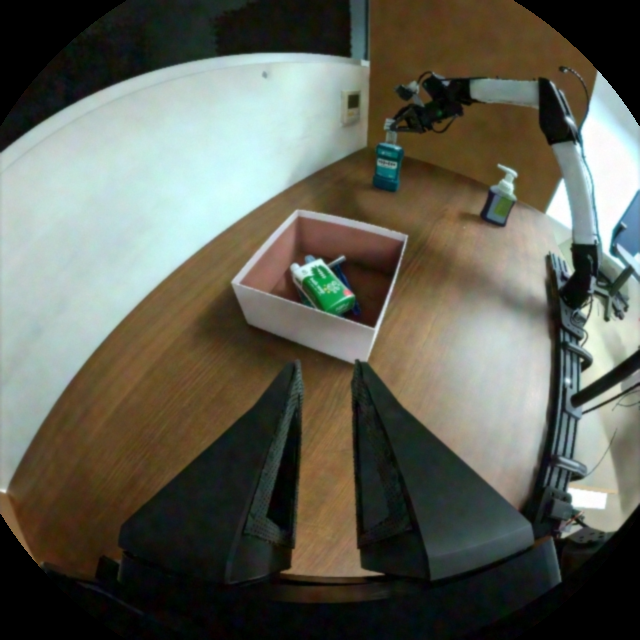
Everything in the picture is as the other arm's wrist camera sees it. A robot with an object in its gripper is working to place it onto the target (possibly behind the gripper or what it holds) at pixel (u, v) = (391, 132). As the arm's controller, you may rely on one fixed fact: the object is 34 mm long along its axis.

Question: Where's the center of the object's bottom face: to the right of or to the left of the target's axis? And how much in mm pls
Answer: Can't tell exactly from this view: probably between 8.0 mm left and 3.0 mm right. A closer look or another angle would help.
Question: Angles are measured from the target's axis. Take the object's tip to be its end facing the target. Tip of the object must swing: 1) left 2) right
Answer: 2
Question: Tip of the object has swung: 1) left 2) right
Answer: 1
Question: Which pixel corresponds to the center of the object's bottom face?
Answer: (389, 131)
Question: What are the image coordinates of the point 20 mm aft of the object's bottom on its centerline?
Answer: (391, 124)
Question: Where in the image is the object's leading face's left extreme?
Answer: (383, 129)
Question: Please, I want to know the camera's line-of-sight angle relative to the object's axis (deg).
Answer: 84
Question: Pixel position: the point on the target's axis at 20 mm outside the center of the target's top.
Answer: (392, 125)
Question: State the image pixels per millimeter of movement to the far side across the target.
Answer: 0.1
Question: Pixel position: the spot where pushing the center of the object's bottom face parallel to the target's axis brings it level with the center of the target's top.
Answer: (389, 132)
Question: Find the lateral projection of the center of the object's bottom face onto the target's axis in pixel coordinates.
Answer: (392, 131)
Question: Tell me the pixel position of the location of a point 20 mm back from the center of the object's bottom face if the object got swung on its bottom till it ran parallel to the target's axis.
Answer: (390, 124)
